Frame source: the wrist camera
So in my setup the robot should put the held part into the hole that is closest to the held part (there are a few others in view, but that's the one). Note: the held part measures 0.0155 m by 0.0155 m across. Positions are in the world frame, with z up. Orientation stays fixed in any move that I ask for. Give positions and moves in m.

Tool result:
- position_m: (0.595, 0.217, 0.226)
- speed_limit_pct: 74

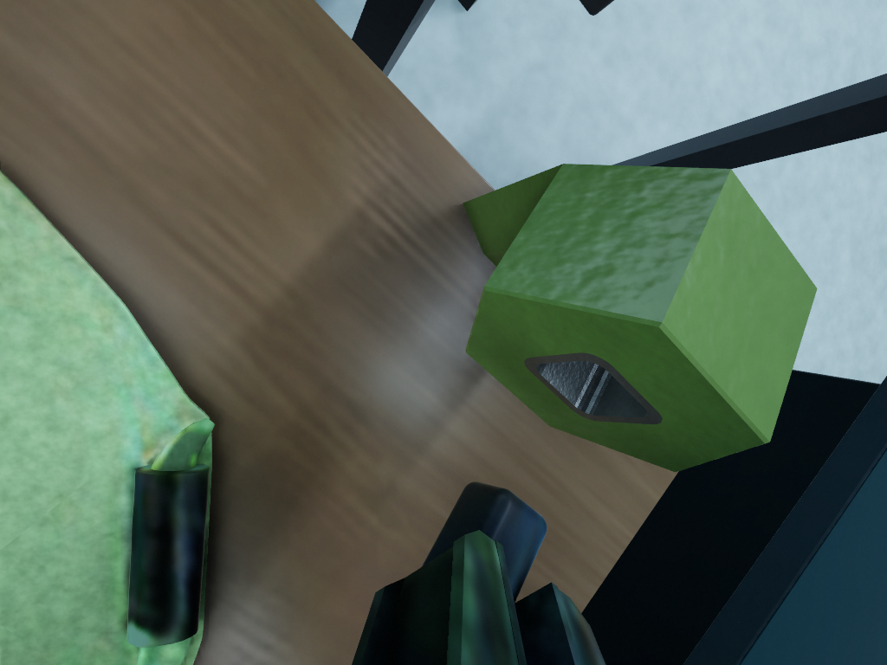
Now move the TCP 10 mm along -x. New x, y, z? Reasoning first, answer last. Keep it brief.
Now at (0.595, 0.217, 0.226)
Move by (-0.010, 0.000, 0.000)
x: 0.595 - 0.010 = 0.585
y: 0.217 + 0.000 = 0.217
z: 0.226 + 0.000 = 0.226
Answer: (0.585, 0.217, 0.226)
